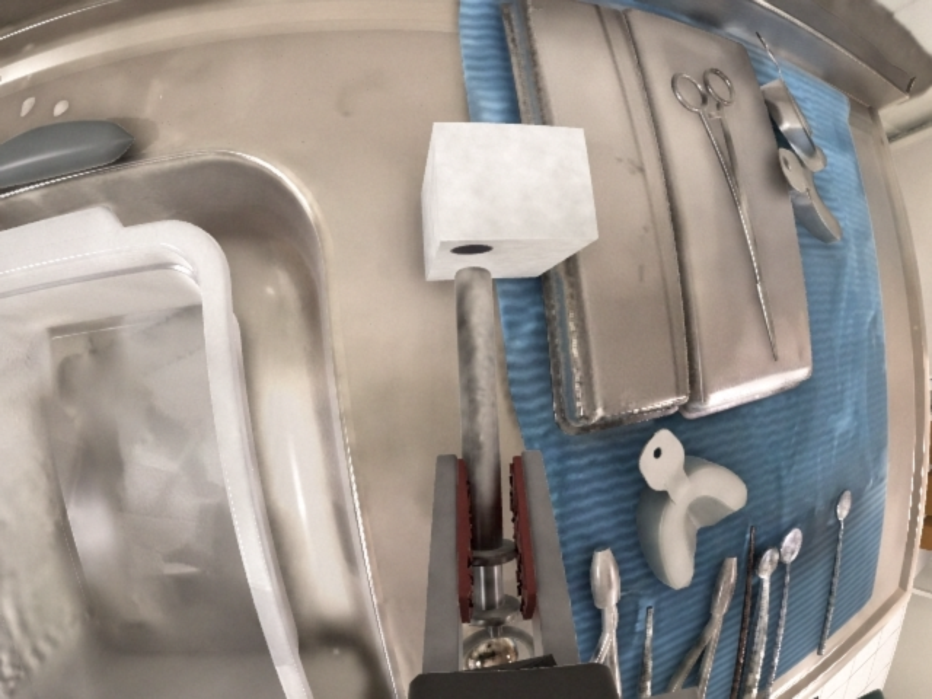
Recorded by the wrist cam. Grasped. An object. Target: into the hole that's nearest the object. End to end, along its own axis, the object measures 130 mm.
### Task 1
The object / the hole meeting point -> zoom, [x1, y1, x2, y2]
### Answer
[370, 200, 600, 430]
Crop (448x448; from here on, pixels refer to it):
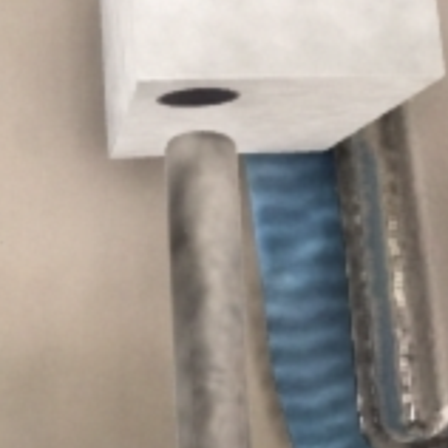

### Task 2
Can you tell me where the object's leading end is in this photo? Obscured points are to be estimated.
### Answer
(199, 136)

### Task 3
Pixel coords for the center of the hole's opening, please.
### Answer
(198, 97)

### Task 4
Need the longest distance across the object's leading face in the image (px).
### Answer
71 px

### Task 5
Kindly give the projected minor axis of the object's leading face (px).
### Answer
19 px

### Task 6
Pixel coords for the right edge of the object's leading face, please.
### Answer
(235, 134)

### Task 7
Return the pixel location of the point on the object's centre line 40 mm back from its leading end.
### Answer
(216, 424)

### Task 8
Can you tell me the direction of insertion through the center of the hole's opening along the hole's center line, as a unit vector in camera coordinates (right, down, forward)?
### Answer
[-0.07, -1.00, 0.03]

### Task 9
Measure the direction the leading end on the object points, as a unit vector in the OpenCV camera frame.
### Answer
[-0.06, -0.99, 0.11]

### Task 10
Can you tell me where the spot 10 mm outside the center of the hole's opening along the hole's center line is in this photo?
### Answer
(202, 162)

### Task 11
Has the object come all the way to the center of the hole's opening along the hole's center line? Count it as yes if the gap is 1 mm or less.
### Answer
No

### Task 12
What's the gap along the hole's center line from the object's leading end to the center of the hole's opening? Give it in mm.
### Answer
7.6 mm

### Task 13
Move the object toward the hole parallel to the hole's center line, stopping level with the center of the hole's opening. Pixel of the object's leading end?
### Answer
(196, 84)

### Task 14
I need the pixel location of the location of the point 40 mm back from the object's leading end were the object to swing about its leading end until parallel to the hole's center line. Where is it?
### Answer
(219, 422)

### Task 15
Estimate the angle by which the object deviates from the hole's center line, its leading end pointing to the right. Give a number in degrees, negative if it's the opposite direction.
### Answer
0

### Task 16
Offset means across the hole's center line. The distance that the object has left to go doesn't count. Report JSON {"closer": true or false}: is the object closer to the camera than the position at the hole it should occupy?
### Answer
{"closer": true}

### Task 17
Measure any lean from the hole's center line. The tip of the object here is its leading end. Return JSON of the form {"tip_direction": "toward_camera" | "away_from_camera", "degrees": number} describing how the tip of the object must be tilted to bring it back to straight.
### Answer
{"tip_direction": "toward_camera", "degrees": 5}

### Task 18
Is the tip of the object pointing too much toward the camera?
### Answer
No
